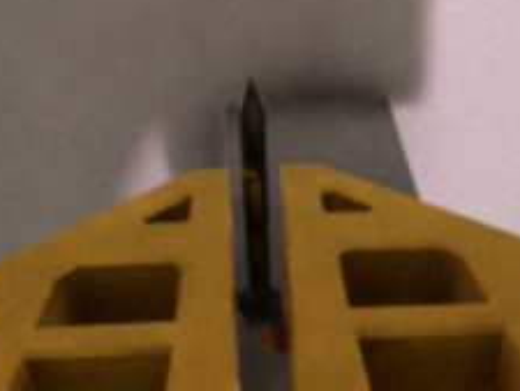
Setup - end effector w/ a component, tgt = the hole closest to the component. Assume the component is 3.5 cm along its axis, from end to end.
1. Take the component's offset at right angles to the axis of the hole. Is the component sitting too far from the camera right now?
No
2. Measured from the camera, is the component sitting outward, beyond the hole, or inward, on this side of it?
Inward
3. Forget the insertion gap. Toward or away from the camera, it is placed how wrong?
Too much toward the camera
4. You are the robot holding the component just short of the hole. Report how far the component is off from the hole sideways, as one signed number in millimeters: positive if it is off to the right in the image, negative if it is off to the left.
-2.7 mm
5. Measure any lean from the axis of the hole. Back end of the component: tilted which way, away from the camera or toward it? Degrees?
Toward the camera, 2°
